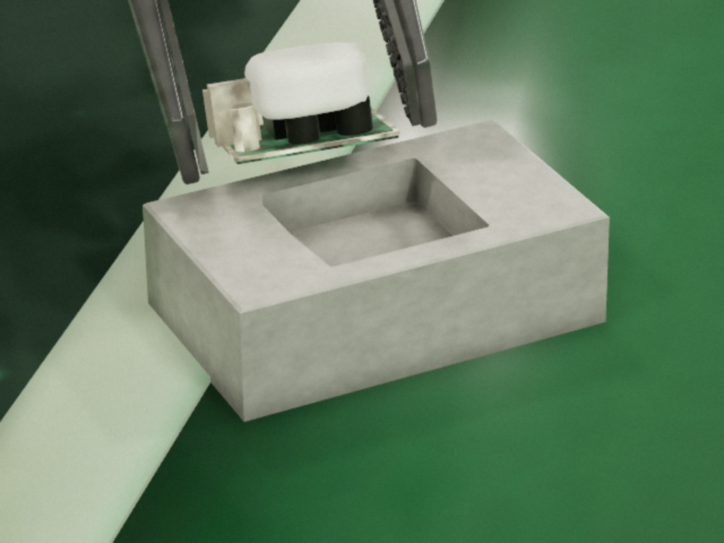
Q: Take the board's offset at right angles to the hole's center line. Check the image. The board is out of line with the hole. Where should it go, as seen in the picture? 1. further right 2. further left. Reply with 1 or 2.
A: 1

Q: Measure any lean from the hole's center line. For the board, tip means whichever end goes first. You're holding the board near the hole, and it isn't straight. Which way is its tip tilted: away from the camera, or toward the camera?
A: toward

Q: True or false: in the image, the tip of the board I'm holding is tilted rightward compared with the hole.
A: True

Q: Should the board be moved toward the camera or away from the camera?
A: toward the camera

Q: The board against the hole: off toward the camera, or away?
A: away

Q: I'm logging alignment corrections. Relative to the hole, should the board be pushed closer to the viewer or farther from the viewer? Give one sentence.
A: It should be pushed closer to the viewer.
